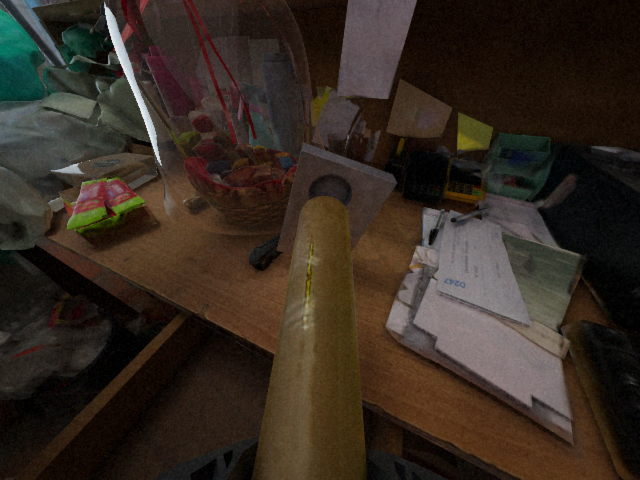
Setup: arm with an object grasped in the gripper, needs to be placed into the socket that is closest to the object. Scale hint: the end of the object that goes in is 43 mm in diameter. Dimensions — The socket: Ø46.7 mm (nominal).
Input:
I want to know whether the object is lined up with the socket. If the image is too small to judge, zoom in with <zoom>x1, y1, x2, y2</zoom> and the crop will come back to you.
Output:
<zoom>120, 130, 470, 480</zoom>
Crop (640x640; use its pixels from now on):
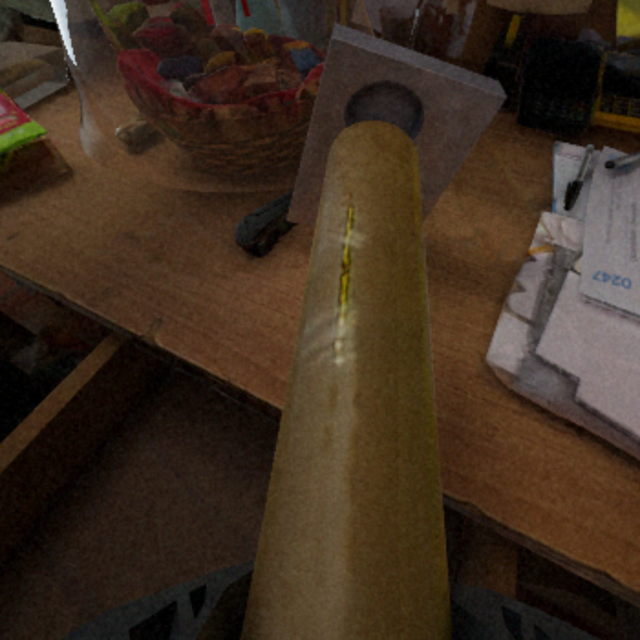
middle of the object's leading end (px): (373, 154)
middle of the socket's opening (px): (383, 119)
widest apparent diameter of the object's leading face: 83 px
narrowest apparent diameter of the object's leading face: 62 px
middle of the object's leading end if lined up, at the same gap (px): (384, 164)
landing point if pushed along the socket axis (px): (375, 110)
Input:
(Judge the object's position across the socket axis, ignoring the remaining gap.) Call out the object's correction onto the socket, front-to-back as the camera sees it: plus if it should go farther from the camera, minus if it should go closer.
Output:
+5.8 mm
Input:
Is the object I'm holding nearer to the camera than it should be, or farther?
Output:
It's nearer than it should be.
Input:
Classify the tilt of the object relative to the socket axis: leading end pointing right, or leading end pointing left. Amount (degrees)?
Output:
1° right
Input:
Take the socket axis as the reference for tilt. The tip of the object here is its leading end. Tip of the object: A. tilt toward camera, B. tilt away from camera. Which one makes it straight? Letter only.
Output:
B
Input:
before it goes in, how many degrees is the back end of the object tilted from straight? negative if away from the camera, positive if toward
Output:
-6°
